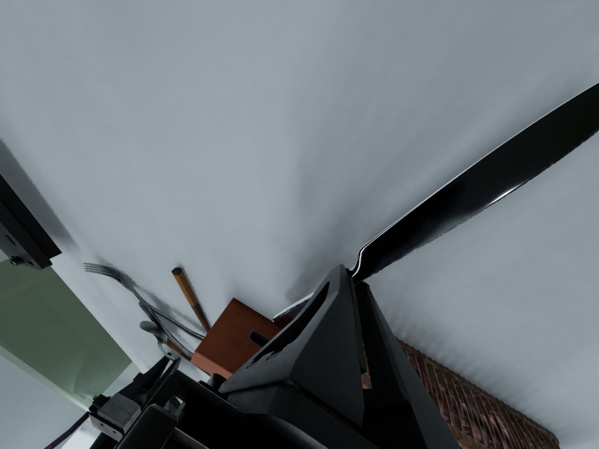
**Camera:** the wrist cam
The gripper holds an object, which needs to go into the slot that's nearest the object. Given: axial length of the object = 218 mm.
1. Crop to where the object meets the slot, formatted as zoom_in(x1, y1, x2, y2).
zoom_in(220, 290, 320, 390)
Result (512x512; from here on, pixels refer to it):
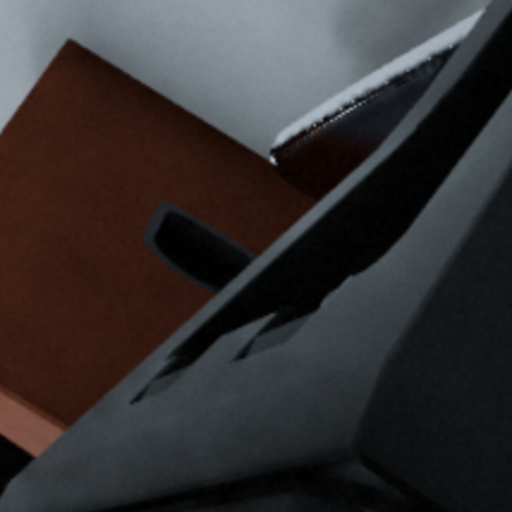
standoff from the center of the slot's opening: 36.4 mm
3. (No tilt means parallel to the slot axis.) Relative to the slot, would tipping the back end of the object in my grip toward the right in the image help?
No
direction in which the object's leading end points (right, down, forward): [-0.51, 0.60, 0.62]
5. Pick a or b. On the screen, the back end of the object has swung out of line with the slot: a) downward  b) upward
a
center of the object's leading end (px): (295,180)
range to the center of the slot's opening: 23.5 cm
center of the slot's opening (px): (202,254)
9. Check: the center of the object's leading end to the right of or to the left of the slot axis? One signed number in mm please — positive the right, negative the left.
5.1
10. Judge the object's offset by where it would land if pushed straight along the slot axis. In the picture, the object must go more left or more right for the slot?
More left
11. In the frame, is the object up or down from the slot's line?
It's up from the line in the frame.
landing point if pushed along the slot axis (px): (227,254)
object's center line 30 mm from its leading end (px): (378,125)
